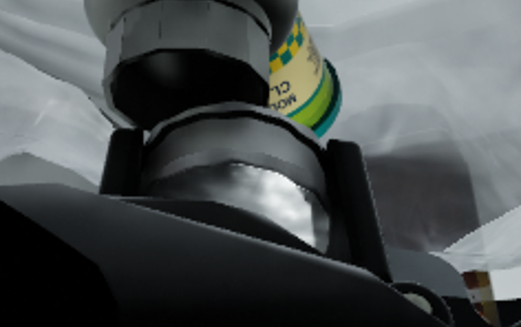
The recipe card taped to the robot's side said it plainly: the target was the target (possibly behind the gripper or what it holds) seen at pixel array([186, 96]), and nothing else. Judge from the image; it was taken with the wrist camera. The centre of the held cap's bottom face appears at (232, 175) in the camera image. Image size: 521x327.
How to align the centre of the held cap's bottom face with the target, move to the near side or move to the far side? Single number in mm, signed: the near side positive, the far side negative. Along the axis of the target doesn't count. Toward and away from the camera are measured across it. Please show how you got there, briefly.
Leading end at (232, 175), target at (186, 96)
Gap along the axis ≈ 10.9 mm
Pushed straight on, it lands at (232, 129)
Its miss has a component of 31.1 px to the far side
Scale that way ≈ 2.53 px/mm
Offset = 31.1 / 2.53 = 12.3 mm
=> +12.3

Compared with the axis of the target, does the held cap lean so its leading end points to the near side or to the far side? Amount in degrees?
far side, 17°

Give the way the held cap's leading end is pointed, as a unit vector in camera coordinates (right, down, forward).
[0.06, -0.60, 0.80]
